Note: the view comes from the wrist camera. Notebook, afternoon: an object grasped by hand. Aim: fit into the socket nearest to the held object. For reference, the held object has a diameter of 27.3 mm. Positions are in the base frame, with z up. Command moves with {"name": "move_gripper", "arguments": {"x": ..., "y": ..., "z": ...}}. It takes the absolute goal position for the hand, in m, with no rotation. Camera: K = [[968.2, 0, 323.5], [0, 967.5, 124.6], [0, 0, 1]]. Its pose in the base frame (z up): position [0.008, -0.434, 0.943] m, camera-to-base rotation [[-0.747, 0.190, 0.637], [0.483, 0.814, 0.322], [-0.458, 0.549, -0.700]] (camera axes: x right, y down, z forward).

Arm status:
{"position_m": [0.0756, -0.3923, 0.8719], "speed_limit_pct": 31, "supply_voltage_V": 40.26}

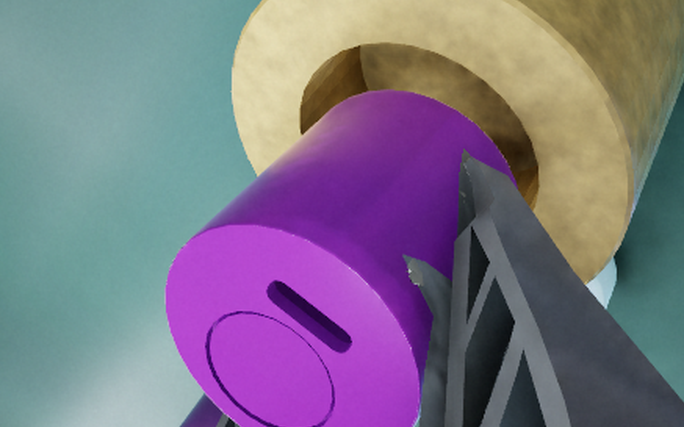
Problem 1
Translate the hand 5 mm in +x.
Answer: {"name": "move_gripper", "arguments": {"x": 0.0806, "y": -0.3923, "z": 0.8719}}
